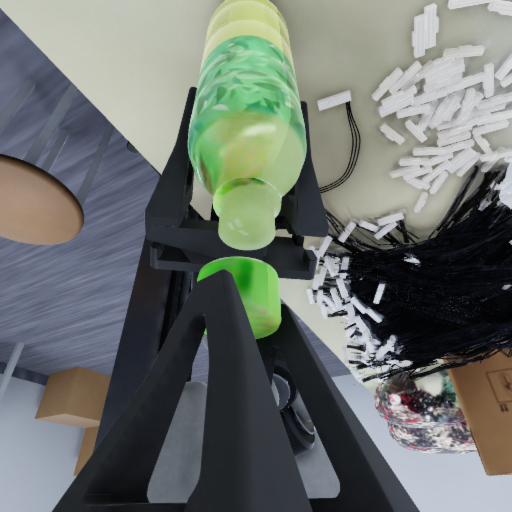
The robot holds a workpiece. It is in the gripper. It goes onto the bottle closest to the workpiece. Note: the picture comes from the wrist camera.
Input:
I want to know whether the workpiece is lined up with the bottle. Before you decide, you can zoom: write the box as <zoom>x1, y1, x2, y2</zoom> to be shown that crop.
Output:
<zoom>180, 190, 360, 370</zoom>
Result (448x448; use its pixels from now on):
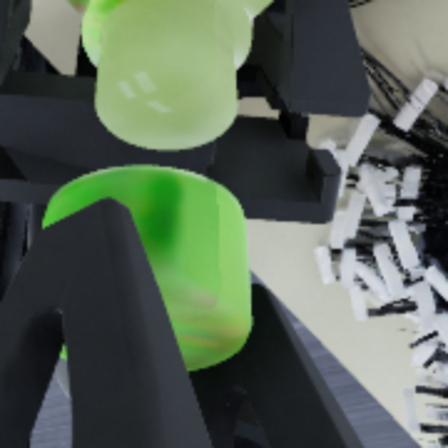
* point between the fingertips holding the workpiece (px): (161, 258)
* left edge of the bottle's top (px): (94, 106)
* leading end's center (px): (145, 221)
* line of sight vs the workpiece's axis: 59°
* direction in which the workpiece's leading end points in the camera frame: [-0.01, -0.82, 0.57]

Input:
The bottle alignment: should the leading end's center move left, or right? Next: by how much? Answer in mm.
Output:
3.0 mm right

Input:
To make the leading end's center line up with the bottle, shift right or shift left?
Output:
right

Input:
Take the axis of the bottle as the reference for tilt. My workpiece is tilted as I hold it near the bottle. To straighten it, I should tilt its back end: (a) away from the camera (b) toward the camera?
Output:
b

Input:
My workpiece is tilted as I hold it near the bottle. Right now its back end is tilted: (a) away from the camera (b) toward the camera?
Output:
a
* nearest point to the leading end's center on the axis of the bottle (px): (165, 232)
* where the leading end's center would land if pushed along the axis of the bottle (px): (148, 95)
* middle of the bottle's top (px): (166, 107)

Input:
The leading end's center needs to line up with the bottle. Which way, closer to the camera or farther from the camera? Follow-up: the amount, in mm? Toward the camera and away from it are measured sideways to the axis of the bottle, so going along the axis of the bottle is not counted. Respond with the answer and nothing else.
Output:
3.1 mm farther

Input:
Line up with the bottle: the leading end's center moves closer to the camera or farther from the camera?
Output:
farther
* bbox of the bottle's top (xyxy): [95, 58, 237, 150]
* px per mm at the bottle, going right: 5.9
